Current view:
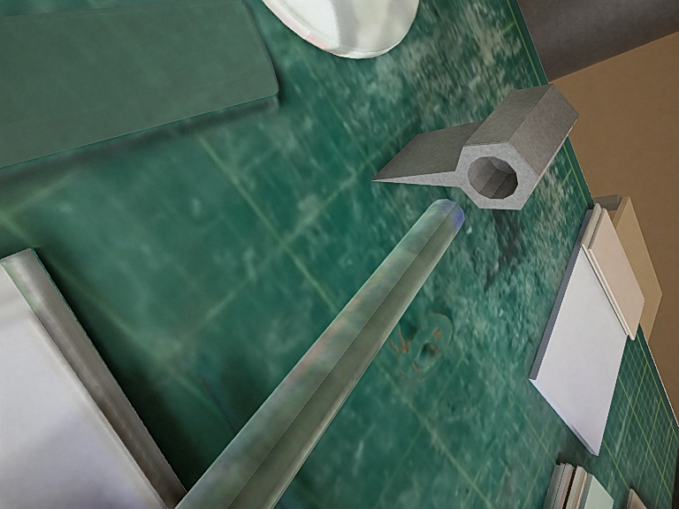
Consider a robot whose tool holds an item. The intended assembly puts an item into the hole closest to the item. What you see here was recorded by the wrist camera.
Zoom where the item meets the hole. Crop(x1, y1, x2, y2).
crop(300, 70, 550, 320)
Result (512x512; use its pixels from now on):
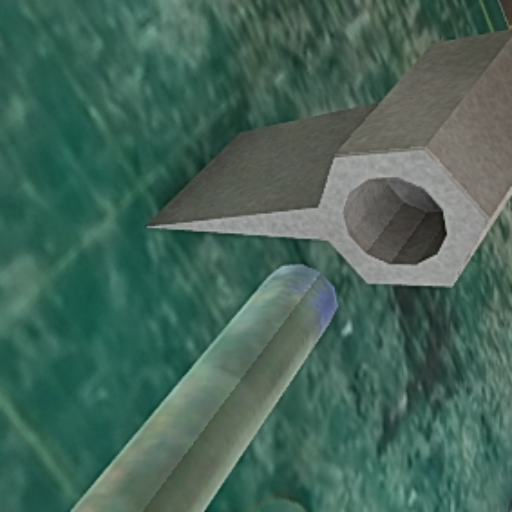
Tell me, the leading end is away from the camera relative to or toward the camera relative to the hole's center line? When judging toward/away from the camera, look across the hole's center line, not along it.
toward
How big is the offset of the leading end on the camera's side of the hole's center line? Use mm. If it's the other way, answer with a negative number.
5
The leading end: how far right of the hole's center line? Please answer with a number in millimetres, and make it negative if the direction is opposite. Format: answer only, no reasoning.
-4
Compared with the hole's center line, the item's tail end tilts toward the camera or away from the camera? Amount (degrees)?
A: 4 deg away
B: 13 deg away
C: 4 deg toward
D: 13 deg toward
D
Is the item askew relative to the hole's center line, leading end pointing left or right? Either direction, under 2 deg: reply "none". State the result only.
none
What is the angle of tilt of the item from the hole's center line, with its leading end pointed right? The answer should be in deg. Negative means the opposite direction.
-1
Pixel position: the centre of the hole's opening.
(392,222)
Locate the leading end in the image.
(303,293)
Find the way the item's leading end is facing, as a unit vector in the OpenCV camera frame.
[0.54, -0.54, 0.65]
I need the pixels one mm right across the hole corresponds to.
7.0
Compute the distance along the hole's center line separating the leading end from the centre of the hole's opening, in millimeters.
25 mm
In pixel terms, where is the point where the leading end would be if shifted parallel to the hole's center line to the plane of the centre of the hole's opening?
(386,187)
